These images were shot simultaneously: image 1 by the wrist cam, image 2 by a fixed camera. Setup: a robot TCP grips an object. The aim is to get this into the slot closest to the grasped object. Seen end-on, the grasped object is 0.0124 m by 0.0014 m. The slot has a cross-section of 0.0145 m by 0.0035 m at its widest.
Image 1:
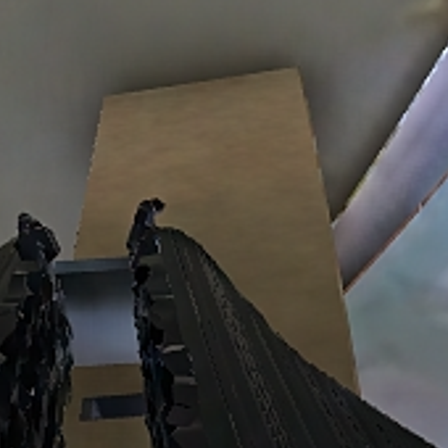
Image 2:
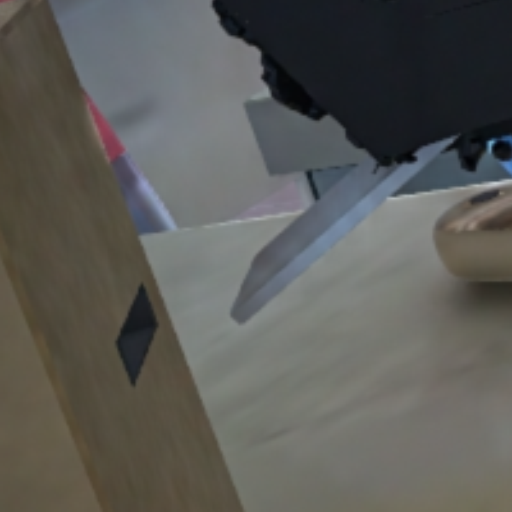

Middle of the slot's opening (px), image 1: (143, 404)
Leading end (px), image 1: (116, 359)
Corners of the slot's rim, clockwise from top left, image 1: (93, 398), (196, 390), (195, 409), (90, 418)
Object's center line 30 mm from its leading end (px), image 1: (98, 268)
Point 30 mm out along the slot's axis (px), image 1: (89, 242)
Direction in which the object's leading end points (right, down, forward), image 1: [0.03, 0.62, 0.79]
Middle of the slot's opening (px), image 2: (137, 333)
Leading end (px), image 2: (246, 291)
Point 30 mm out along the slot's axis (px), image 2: (462, 227)
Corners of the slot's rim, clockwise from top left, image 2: (141, 290), (155, 325), (134, 378), (119, 341)
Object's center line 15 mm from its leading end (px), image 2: (365, 187)
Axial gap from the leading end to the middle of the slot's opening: 10 mm
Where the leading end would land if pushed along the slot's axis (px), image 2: (139, 326)
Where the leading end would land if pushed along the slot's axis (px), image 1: (132, 406)
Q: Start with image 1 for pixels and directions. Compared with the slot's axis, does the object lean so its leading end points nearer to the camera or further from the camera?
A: Further
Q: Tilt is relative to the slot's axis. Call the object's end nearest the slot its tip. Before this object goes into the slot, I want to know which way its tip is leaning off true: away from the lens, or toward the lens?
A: Away from the lens
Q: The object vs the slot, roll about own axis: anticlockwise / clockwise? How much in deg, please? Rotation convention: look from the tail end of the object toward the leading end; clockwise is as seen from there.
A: Anticlockwise, 5°
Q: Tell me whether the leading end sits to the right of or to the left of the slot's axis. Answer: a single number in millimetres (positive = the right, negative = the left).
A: -1
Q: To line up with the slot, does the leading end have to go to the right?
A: Yes
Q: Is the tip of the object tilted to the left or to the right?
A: The tip is tilted to the left.
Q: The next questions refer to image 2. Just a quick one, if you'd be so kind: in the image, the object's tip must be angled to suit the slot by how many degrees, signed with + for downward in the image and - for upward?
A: -21°
